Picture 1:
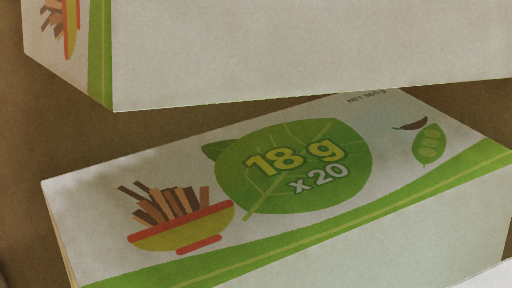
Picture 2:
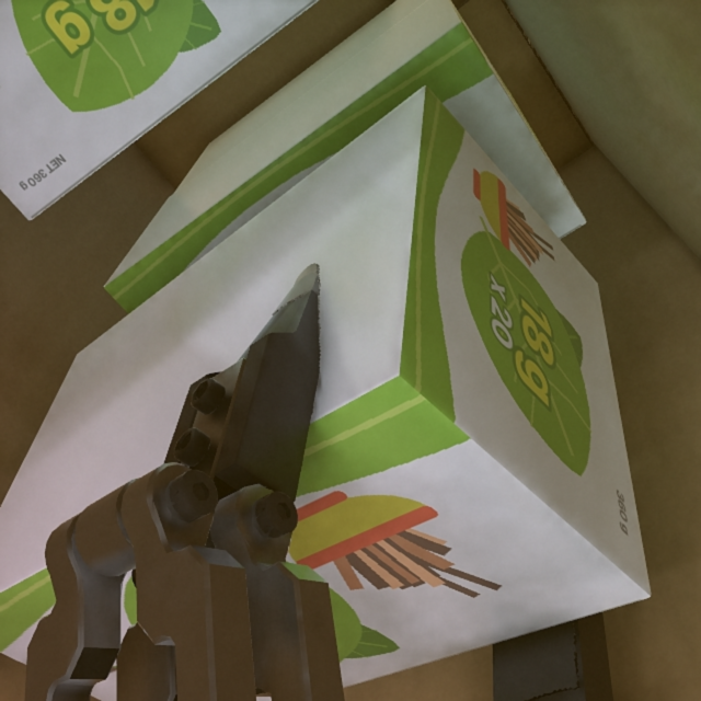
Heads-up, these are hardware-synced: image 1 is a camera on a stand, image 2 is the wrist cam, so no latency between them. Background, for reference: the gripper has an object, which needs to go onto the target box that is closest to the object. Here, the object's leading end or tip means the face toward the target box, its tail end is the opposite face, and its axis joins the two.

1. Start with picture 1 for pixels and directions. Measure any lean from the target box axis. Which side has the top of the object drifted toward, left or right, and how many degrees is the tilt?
Right, 5°
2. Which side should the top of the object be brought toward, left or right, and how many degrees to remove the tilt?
Left, 5°
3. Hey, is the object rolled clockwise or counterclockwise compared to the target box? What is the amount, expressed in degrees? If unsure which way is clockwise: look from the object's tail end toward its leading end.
Counterclockwise, 5°
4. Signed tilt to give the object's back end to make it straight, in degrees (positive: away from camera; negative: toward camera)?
-14°
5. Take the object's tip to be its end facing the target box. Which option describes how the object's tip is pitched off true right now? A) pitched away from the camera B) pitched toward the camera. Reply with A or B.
B
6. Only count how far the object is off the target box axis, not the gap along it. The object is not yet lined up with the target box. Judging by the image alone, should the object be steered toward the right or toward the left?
Toward the left
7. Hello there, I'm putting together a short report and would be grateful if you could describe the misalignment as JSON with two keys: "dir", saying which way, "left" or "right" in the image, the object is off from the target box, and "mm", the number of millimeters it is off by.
{"dir": "right", "mm": 5.0}
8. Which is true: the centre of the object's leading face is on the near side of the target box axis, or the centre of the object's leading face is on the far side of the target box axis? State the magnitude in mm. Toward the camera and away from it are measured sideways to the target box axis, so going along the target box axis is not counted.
Far side, 5.7 mm
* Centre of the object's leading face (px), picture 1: (296,67)
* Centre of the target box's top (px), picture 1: (282,167)
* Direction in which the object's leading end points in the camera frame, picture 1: [-0.06, 0.95, 0.29]
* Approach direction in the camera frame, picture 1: [0.05, 0.85, 0.52]
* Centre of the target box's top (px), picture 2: (336,257)
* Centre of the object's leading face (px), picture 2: (315,319)
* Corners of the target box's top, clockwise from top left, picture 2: (100,287), (462,20), (589,224), (241,436)
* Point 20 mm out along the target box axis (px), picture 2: (332,283)
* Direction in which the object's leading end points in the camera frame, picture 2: [0.11, -0.69, 0.72]
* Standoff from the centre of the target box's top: 31.8 mm
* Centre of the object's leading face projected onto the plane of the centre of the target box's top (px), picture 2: (323,274)
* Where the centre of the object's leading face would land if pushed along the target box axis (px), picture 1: (297,157)
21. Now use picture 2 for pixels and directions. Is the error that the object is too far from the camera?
Yes
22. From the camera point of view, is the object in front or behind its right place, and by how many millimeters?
Behind, 6.8 mm
